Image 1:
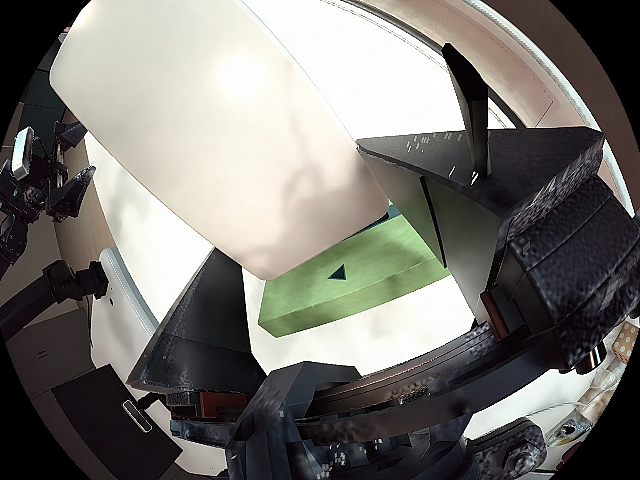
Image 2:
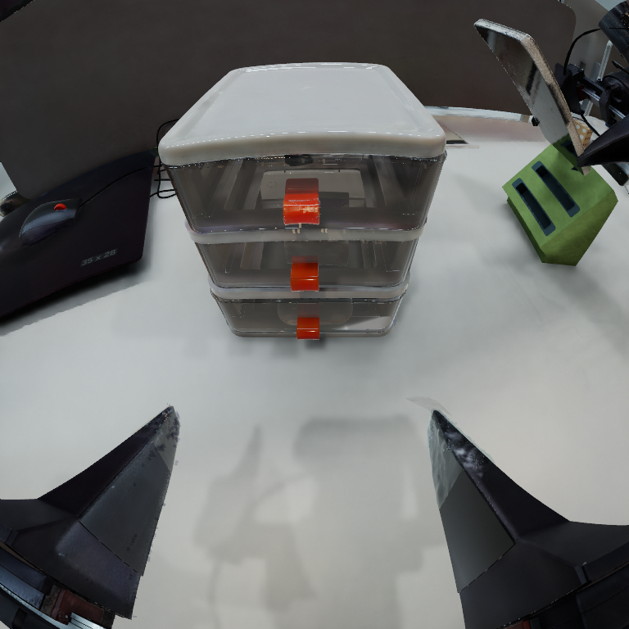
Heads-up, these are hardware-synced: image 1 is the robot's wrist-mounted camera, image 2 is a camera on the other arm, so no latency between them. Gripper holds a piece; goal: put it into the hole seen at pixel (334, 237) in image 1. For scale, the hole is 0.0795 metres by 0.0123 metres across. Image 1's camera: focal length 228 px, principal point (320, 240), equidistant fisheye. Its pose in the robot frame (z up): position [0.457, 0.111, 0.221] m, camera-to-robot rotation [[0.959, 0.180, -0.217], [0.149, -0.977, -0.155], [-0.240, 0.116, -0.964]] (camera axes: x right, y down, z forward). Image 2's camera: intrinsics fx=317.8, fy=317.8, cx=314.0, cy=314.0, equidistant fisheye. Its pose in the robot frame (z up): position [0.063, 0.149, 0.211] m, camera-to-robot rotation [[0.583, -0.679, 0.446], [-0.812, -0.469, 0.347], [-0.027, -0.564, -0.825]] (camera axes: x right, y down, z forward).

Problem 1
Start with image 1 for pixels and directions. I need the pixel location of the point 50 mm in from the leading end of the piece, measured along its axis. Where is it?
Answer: (253, 173)

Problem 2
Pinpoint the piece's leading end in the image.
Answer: (324, 245)

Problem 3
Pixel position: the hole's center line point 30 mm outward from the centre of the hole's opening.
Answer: (312, 202)

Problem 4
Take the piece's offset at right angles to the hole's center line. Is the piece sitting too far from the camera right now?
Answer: No

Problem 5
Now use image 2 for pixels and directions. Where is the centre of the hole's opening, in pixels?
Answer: (554, 186)

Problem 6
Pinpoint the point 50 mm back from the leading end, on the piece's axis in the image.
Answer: (553, 122)

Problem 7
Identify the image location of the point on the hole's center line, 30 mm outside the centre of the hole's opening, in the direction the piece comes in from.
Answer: (543, 170)

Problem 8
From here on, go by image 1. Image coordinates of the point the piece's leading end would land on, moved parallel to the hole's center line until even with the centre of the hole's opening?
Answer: (342, 272)

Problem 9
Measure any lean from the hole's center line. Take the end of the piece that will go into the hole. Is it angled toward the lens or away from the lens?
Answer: Away from the lens

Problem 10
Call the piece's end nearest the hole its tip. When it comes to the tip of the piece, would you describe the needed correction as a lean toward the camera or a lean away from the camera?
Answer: Toward

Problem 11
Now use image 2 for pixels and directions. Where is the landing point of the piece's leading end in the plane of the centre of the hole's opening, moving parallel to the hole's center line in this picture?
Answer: (575, 166)

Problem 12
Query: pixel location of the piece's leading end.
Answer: (567, 154)

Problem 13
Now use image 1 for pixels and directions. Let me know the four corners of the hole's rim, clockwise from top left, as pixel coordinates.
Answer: (286, 254), (385, 208), (390, 217), (284, 264)

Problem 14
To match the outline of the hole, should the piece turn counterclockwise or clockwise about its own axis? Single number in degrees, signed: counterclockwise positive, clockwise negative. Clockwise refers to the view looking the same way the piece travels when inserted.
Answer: -2.1

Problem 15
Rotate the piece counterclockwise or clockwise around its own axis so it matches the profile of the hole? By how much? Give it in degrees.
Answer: clockwise, 2.1°

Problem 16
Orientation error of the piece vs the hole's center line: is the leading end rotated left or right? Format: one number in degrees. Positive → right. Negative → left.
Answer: 8.1

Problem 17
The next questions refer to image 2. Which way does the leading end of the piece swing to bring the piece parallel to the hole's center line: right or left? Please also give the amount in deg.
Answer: right, 7.6°

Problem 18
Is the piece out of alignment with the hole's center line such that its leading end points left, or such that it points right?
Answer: left
